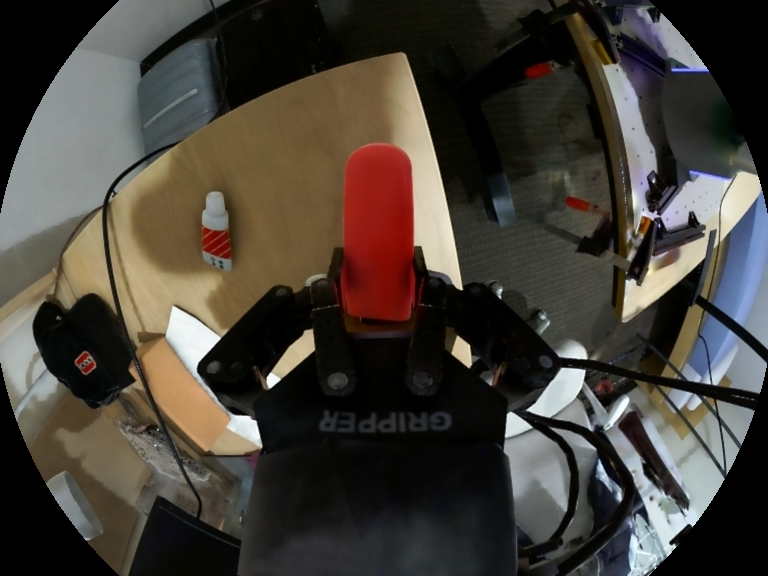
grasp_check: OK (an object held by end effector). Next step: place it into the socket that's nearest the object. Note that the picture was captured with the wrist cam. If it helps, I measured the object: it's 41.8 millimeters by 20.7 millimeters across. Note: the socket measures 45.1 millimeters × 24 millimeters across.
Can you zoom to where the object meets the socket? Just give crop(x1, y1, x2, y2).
crop(210, 110, 510, 410)
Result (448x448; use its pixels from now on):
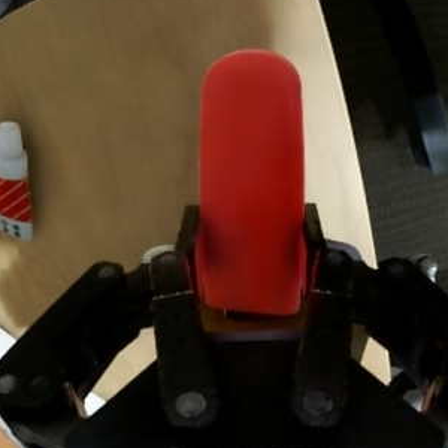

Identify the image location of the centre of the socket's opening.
[272, 300]

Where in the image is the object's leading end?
[253, 296]

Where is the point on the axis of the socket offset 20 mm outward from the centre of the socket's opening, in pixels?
[273, 268]

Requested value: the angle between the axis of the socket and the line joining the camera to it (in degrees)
44.5

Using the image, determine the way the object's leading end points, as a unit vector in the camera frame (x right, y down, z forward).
[0.00, 0.80, 0.60]

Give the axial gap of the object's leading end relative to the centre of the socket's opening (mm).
5

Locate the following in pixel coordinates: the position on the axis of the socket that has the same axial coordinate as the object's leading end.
[272, 293]

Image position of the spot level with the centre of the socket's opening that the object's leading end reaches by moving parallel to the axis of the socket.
[253, 304]

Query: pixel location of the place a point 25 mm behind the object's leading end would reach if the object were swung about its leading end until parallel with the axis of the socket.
[253, 253]

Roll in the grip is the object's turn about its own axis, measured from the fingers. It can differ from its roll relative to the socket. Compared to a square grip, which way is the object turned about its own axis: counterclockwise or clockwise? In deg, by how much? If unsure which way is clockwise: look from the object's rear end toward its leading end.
9.2° clockwise

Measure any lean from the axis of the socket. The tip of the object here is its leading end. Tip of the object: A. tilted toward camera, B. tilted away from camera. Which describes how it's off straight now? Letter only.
A

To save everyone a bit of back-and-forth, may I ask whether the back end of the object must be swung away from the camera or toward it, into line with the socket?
Toward

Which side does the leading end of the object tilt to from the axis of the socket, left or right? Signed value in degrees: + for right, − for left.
-0.1

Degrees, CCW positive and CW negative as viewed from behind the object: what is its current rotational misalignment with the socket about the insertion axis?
-11.4°

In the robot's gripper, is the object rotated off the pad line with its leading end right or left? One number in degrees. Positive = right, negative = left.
-0.1

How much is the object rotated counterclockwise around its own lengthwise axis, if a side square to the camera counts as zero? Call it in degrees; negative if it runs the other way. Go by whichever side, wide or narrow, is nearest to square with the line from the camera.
-8.9

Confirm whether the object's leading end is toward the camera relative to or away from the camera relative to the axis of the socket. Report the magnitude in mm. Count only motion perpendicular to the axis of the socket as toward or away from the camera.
2 mm toward
